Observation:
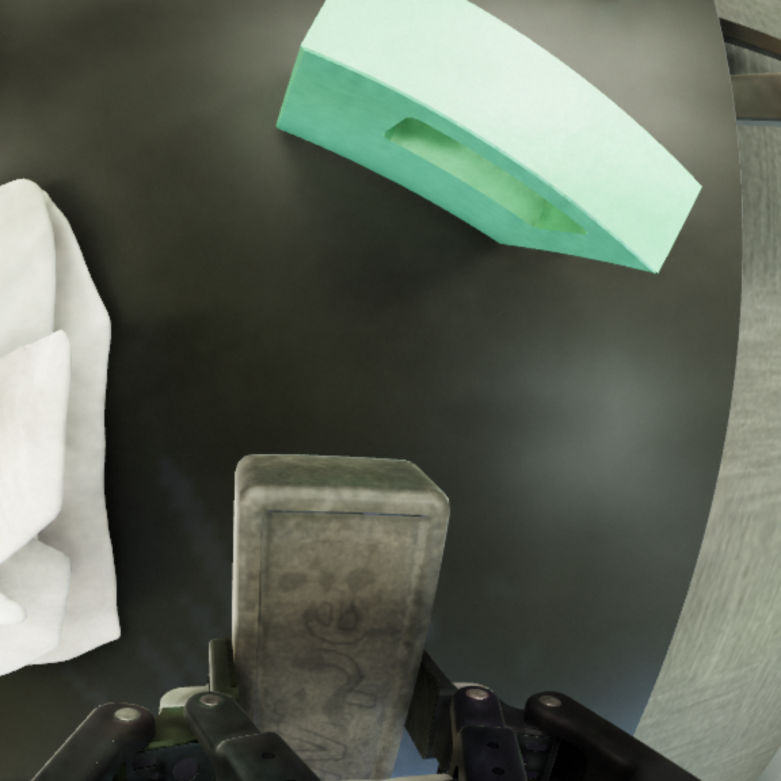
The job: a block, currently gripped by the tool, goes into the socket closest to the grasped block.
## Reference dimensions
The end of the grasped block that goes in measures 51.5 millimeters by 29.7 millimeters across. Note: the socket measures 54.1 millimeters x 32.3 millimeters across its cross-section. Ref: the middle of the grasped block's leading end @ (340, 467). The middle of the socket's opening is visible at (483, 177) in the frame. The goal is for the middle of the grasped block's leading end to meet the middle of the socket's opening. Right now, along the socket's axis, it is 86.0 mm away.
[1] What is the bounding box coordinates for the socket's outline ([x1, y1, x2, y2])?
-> [379, 114, 591, 235]
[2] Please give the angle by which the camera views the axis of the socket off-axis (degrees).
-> 74.6°
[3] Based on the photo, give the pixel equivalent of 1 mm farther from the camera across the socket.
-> 0.9
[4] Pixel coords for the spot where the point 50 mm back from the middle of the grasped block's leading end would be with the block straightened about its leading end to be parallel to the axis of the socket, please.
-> (260, 614)
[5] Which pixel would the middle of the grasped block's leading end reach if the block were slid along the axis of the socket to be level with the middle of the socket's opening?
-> (505, 159)
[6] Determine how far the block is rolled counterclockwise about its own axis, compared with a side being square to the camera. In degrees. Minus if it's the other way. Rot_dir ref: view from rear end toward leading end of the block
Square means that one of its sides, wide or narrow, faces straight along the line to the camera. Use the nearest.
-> -12.5
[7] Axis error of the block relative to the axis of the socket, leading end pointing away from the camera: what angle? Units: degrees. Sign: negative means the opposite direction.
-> 1.8
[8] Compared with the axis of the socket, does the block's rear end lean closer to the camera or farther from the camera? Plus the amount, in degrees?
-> Closer, 1.8°
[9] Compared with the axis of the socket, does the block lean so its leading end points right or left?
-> Left
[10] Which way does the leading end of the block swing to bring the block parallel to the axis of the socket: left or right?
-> Right
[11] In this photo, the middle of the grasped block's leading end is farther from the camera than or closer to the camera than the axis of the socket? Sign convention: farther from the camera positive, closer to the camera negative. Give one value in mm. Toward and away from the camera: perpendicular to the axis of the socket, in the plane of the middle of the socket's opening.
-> -24.3
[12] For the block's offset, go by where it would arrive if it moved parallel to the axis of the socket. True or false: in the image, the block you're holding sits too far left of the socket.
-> False
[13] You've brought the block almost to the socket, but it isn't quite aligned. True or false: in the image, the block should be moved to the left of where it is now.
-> True
